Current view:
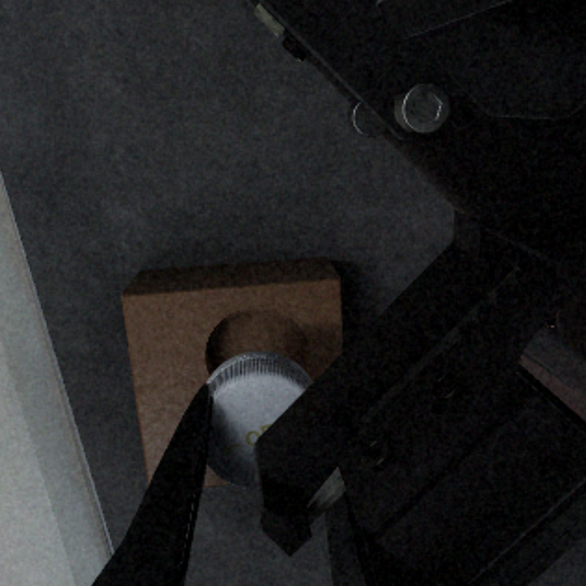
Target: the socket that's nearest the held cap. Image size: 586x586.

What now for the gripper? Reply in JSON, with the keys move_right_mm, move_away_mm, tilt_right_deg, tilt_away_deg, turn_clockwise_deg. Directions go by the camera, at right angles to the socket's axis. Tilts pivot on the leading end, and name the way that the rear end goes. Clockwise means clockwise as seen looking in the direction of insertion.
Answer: {"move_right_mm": 0.3, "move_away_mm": -0.2, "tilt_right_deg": 0, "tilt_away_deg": 4, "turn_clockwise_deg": 0}
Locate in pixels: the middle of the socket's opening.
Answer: (257, 356)
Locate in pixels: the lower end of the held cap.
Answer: (259, 406)
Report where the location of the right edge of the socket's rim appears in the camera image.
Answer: (309, 353)
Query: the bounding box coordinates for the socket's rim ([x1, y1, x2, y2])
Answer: [205, 307, 309, 403]
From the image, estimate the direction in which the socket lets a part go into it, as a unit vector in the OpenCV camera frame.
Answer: [-0.07, -0.25, 0.97]
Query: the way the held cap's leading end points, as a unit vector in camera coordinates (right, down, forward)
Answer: [-0.08, -0.18, 0.98]
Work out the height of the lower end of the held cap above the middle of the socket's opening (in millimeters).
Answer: 31.1
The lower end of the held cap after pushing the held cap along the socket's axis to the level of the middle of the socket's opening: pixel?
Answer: (256, 357)
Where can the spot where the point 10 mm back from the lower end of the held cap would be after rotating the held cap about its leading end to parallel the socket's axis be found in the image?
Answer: (260, 426)
